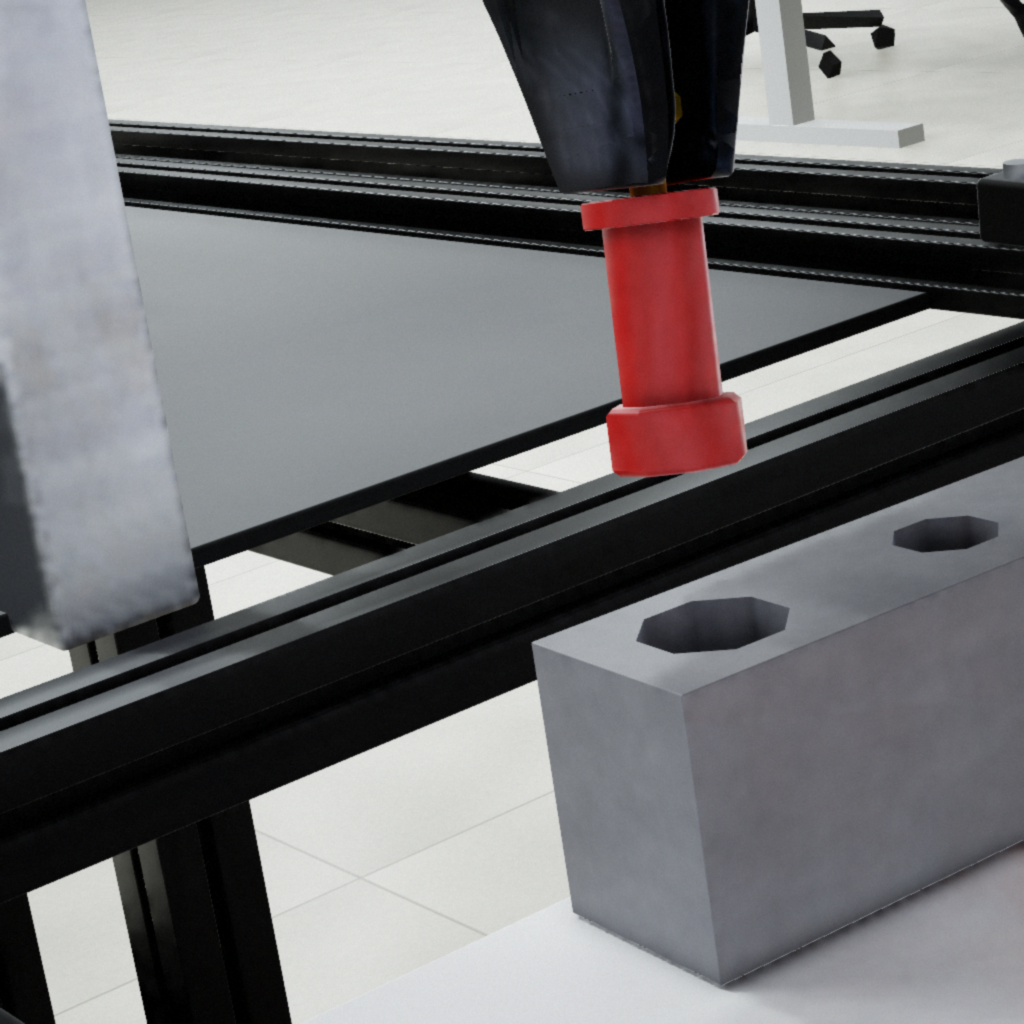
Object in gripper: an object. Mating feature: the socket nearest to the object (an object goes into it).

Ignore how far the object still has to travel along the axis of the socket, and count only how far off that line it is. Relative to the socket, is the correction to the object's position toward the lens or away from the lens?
Toward the lens
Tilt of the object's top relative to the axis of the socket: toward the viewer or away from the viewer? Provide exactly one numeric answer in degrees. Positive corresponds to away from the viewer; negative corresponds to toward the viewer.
11
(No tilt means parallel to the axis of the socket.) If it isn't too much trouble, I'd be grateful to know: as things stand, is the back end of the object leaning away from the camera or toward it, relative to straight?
Away
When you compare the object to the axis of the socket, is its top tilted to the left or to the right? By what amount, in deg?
right, 1°
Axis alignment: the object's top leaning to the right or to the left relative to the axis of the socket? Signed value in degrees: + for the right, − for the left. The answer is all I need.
1
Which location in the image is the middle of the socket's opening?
[713, 624]
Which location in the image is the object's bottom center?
[681, 467]
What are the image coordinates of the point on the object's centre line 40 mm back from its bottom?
[648, 195]
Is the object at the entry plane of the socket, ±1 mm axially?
no
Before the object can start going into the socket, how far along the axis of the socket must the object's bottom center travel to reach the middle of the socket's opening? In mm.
20.4 mm
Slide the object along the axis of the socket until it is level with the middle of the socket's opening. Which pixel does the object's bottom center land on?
[698, 598]
